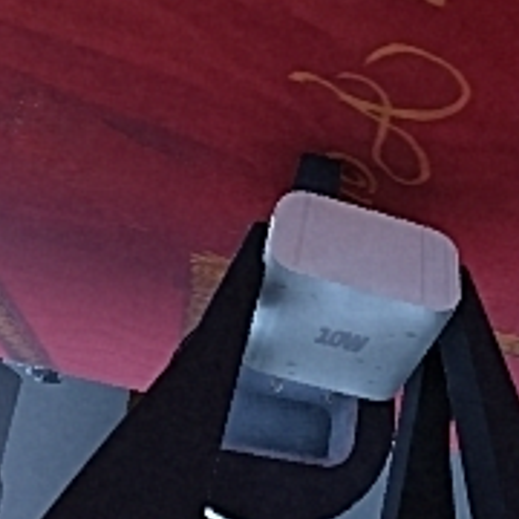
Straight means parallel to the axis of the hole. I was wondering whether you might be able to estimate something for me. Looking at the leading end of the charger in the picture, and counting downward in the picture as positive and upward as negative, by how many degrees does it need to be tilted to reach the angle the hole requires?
-16°
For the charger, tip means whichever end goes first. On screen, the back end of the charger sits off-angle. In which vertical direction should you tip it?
Down
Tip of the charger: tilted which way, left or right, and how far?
7° to the left
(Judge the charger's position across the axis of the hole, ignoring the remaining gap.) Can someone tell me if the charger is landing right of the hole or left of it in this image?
It's landing right of it.
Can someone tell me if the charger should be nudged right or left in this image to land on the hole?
It should be nudged left.
